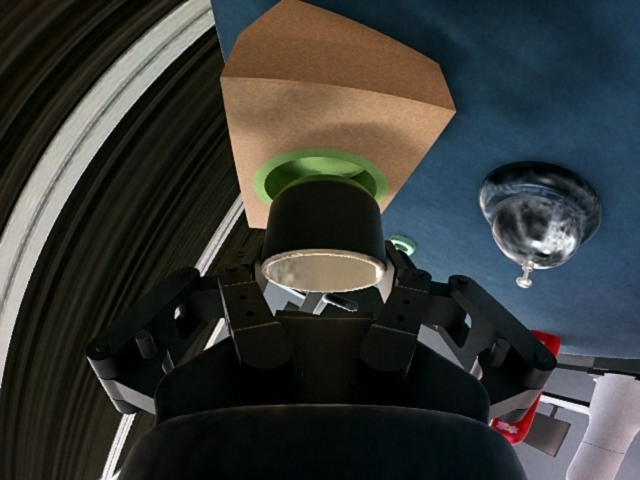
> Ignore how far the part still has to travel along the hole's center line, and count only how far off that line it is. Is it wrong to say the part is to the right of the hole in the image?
No
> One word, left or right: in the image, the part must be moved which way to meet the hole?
left
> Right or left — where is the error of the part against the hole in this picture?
Right
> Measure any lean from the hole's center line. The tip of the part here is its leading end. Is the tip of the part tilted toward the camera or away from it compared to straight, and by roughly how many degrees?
Away from the camera, 5°
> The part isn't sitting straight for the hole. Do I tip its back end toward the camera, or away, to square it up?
Away
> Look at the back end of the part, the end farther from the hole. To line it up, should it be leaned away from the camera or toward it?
Away
